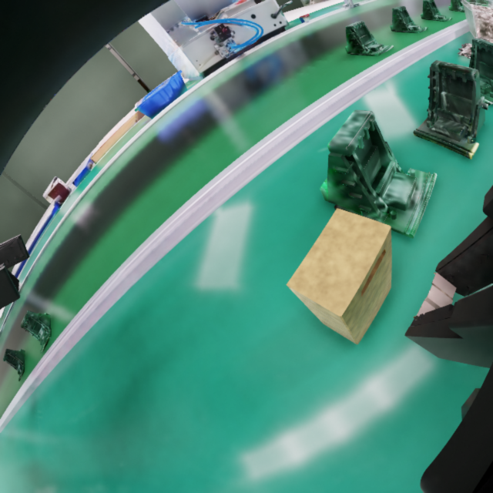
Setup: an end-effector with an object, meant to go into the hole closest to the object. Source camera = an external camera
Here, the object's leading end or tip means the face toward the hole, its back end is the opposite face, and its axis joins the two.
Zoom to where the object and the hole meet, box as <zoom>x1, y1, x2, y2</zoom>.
<zoom>330, 220, 460, 350</zoom>
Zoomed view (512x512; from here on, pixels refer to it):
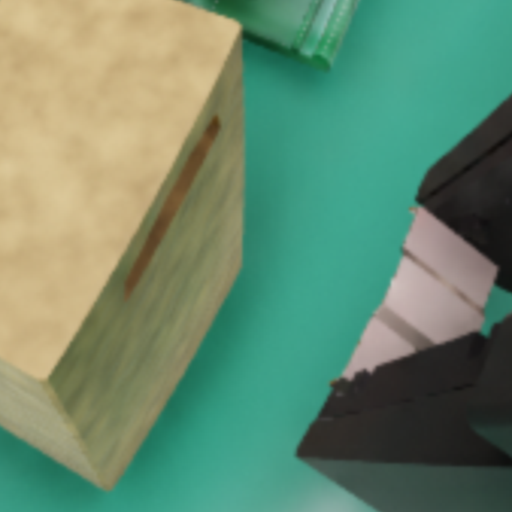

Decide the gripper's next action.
Tilt the object's back end 9° toward the top of the picture and 23° nearer to the camera, pivoting on its leading end. Shift the object 1.6 mm further from the camera. Then slide it straight in.
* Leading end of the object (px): [380, 290]
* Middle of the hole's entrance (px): [174, 200]
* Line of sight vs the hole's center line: 76°
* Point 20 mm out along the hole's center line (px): [369, 292]
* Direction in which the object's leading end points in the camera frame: [-0.78, -0.53, 0.33]
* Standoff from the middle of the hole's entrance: 20.9 mm
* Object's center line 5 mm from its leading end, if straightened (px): [431, 314]
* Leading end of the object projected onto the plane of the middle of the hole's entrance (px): [173, 193]
